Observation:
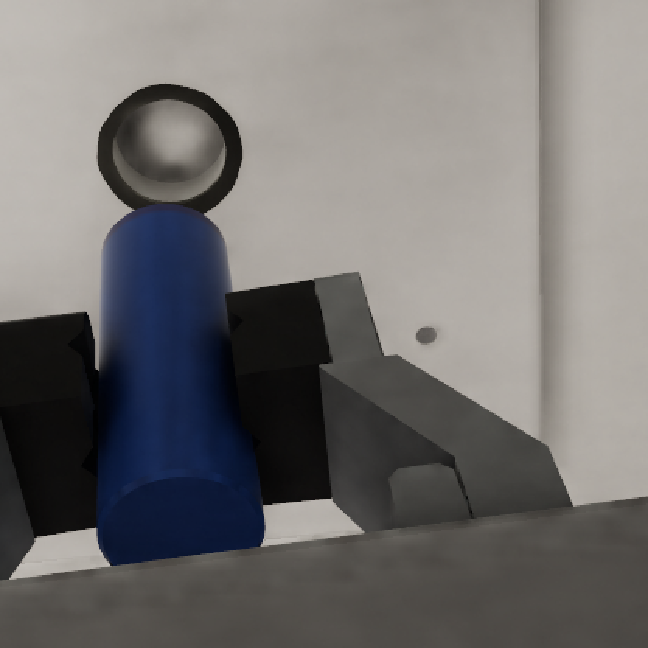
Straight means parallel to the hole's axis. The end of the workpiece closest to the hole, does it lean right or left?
It leans left.

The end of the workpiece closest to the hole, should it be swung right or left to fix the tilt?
It should be swung right.

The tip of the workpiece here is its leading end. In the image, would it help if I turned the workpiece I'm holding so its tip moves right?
Yes

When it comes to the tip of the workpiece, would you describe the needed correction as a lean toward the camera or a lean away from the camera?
Away

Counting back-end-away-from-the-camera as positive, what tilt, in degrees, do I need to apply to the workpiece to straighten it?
-4 degrees

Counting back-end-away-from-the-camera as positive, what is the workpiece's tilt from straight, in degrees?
4 degrees
